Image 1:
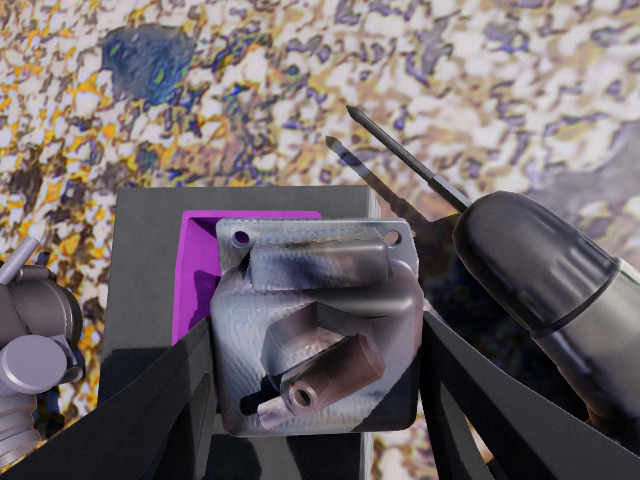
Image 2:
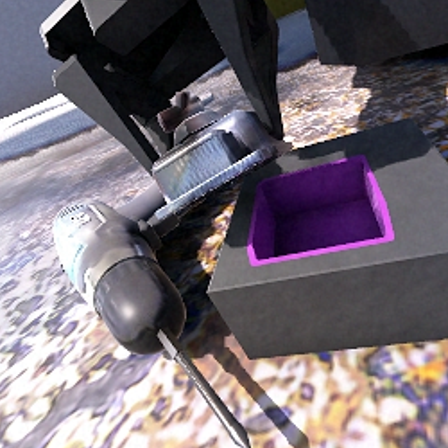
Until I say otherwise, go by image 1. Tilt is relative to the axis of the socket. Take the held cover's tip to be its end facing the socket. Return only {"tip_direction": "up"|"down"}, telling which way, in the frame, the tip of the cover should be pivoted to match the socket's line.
{"tip_direction": "down"}
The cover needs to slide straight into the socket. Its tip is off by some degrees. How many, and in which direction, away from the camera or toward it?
8 degrees, away from the camera.
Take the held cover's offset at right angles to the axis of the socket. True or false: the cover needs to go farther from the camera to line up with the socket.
True
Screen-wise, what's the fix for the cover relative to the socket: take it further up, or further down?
Take it further up on the screen.
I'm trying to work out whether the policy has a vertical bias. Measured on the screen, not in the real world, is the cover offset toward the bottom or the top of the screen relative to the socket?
Bottom
